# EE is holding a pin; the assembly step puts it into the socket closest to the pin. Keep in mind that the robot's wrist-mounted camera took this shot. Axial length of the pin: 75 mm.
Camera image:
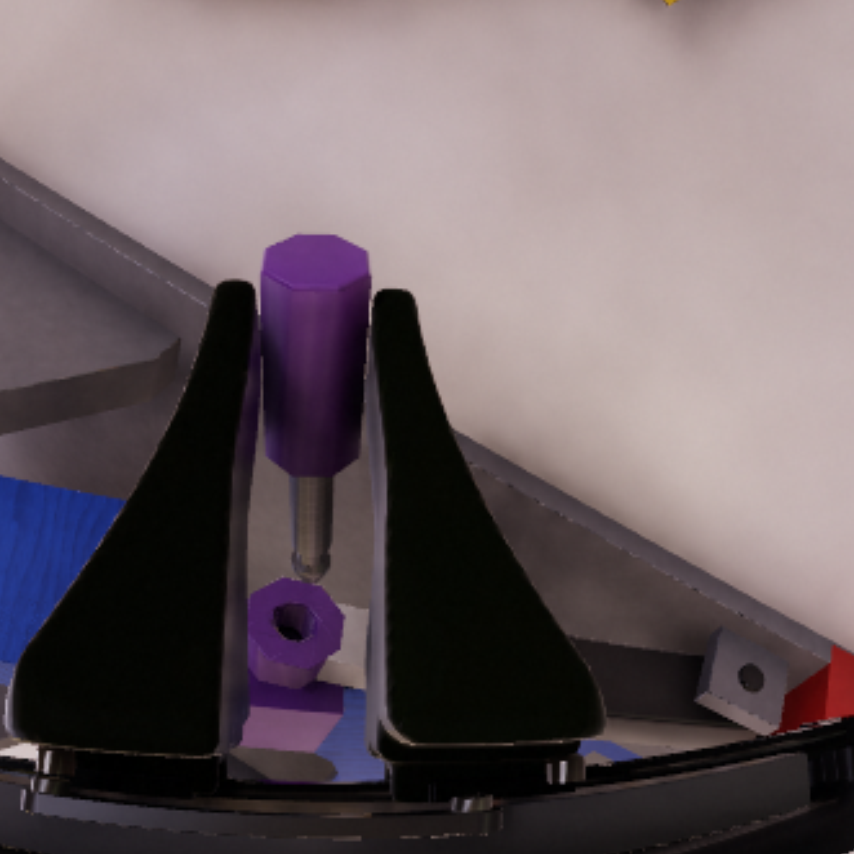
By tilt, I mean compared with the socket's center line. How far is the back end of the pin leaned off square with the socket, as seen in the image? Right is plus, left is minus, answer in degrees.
-13°

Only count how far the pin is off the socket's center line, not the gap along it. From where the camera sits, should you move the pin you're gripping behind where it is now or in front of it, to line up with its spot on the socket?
In front

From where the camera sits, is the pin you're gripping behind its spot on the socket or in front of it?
Behind

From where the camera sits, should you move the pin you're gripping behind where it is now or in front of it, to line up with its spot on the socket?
In front
